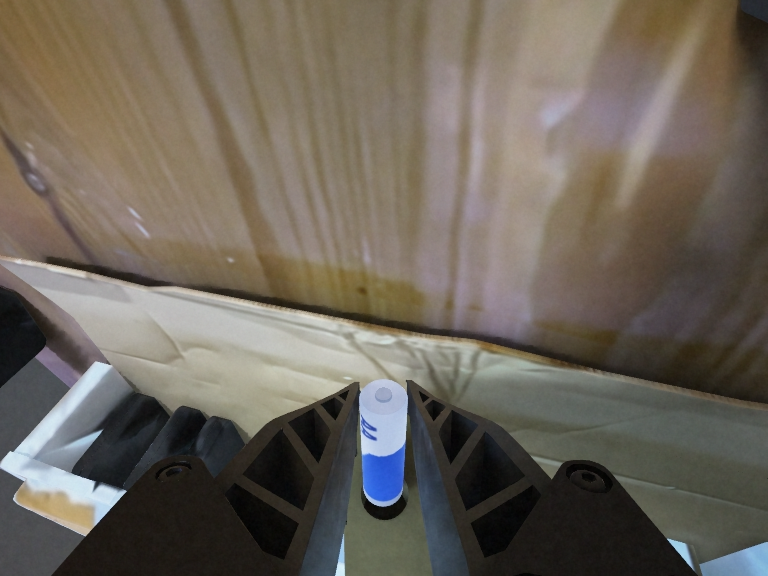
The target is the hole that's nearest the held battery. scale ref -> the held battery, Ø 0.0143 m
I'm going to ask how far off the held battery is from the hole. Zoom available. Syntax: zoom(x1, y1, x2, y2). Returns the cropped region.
zoom(310, 370, 500, 560)
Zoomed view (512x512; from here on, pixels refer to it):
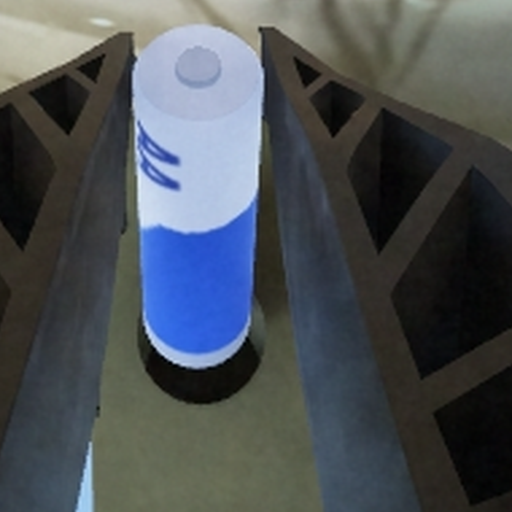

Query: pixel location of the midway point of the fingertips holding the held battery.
(199, 96)

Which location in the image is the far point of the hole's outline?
(198, 264)

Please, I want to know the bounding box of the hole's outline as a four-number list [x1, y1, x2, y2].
[136, 264, 265, 404]

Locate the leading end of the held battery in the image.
(197, 317)

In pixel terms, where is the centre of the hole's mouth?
(201, 331)

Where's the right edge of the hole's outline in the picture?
(265, 327)

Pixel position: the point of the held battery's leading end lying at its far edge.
(194, 267)

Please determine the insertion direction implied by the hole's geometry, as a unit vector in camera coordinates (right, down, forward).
[0.02, 0.72, 0.70]

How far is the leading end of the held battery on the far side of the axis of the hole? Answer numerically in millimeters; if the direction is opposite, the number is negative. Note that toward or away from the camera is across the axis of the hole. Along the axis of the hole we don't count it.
0

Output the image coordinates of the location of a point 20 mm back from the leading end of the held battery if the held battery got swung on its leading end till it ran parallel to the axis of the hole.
(194, 259)

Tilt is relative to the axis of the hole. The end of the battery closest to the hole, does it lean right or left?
It leans left.

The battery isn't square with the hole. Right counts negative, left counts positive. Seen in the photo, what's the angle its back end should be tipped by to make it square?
2°

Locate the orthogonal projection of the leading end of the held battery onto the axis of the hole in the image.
(200, 317)

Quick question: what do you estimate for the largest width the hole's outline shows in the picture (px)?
140

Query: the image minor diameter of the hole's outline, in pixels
128

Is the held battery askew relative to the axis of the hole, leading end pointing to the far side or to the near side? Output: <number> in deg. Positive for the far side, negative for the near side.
-11

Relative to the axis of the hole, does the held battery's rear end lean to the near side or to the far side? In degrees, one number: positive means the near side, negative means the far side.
-11
